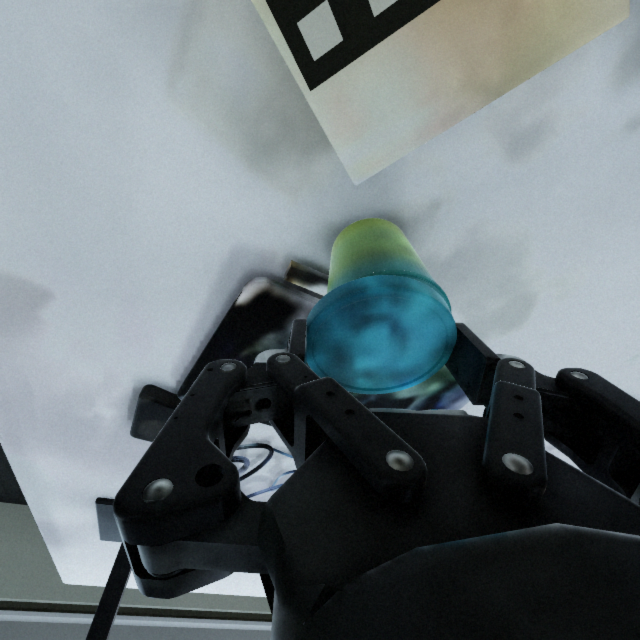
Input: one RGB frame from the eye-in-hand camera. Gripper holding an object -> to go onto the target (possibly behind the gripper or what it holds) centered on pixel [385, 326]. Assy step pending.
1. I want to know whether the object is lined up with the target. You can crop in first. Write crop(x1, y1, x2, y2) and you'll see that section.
crop(260, 150, 560, 450)
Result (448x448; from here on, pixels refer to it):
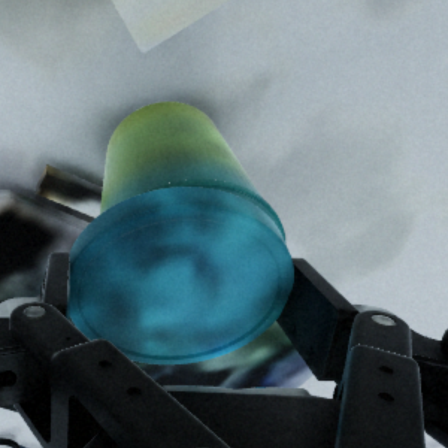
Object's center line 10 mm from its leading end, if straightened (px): (178, 298)
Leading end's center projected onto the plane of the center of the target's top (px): (170, 260)
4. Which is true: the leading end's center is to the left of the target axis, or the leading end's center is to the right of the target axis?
Left
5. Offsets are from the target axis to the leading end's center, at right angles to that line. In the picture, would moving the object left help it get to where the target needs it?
No
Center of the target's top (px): (188, 264)
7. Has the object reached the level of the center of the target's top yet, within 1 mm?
No
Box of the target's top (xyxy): [91, 184, 285, 325]
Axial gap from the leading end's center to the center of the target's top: 8 mm
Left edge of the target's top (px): (94, 282)
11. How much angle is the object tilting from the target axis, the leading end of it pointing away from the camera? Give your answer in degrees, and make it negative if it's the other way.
1
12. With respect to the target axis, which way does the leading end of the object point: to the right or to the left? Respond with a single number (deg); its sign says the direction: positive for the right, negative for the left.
1
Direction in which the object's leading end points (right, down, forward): [0.01, -0.66, 0.75]
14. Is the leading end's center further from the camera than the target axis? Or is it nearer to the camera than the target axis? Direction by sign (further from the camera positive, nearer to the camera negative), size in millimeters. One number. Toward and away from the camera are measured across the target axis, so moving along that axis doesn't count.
-3
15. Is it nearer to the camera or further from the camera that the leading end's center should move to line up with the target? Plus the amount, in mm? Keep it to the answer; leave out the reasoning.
Further, 3 mm
